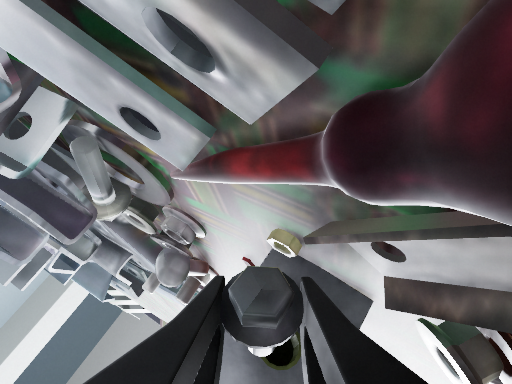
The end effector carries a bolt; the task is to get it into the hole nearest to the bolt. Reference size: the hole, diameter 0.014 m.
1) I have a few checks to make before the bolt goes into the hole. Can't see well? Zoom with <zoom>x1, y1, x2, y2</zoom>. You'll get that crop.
<zoom>190, 244, 330, 384</zoom>
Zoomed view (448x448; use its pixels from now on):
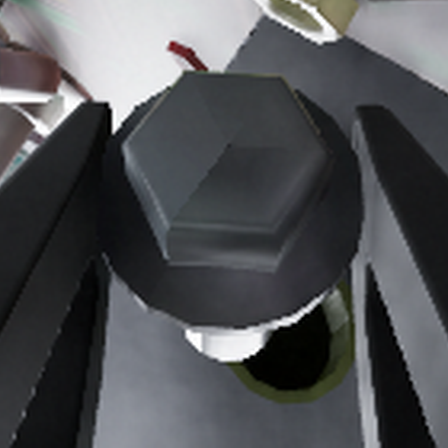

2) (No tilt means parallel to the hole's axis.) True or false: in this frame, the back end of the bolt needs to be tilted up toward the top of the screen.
False

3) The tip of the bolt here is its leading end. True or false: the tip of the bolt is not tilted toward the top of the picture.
True

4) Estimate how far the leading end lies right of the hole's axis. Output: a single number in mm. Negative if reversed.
-7.0

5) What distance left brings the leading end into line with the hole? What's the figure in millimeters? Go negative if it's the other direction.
-7.0

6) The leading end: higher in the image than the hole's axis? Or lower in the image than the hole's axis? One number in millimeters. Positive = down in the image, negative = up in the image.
-0.2

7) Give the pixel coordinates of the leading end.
(229,315)

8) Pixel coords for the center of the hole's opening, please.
(288,324)

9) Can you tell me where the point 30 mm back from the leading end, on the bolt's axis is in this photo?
(228,179)

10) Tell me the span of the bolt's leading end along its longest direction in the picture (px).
96 px

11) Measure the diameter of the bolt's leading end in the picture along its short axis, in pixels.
93 px

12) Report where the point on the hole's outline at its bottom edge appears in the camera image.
(290,391)

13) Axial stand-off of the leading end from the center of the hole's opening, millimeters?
Unclear when looking along the axis: roughly 3 to 18 mm. A side view would settle it.

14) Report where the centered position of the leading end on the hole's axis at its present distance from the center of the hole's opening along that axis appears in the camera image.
(293,317)

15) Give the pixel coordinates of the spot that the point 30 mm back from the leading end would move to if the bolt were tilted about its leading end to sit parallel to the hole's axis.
(233,283)

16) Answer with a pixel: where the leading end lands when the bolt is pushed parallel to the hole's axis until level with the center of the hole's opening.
(228,322)
